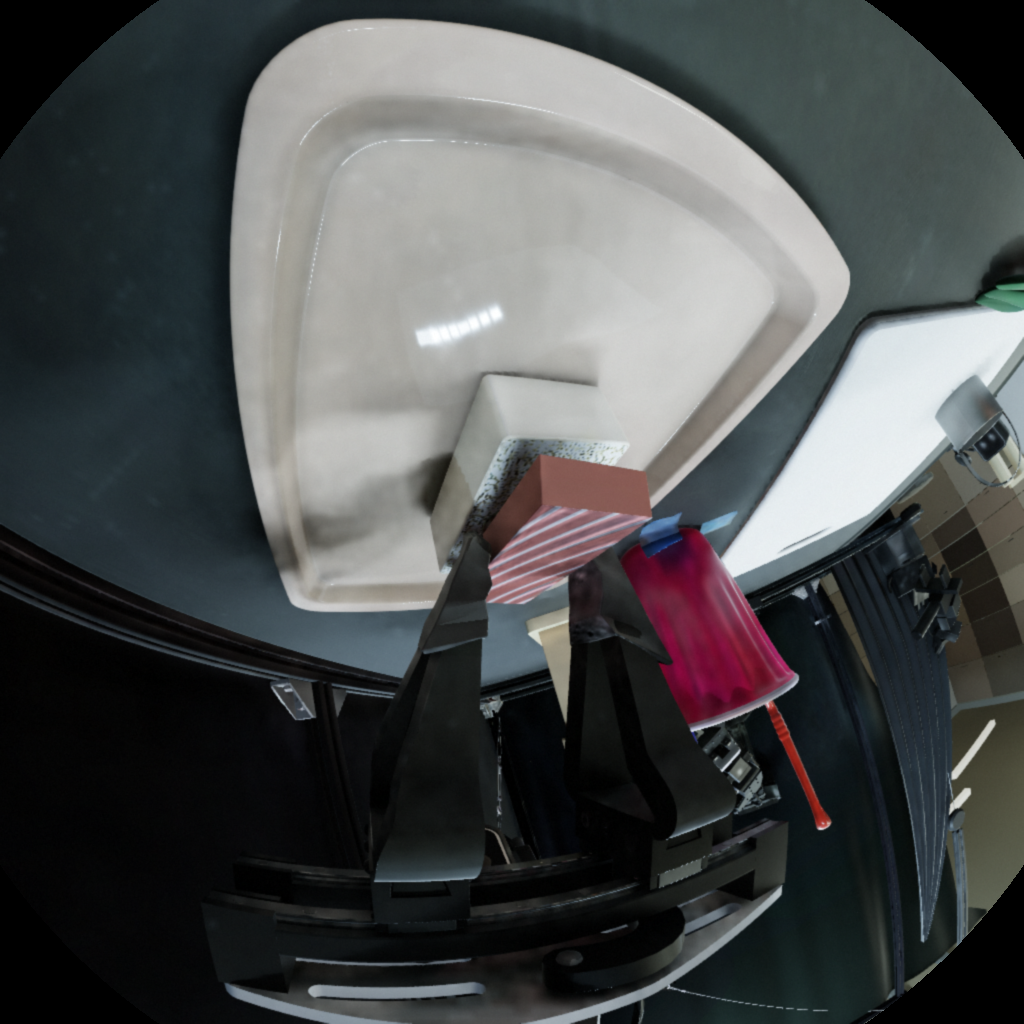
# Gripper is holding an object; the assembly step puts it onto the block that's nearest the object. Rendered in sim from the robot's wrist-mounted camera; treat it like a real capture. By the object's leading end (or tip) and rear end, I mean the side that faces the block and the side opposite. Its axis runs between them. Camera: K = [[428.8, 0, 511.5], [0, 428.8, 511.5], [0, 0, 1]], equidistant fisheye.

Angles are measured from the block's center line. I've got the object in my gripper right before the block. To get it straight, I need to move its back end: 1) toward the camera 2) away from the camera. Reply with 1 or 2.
1
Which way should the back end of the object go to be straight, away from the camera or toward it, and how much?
Toward the camera, 2 degrees.
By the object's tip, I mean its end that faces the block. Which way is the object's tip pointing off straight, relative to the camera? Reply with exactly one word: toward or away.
toward
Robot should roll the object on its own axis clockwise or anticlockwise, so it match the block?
clockwise
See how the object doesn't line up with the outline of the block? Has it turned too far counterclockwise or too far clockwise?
counterclockwise
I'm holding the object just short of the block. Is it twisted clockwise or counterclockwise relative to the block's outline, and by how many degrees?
Counterclockwise, 4 degrees.
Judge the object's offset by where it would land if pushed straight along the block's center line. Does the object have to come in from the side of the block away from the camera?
No
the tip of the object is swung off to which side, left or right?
right
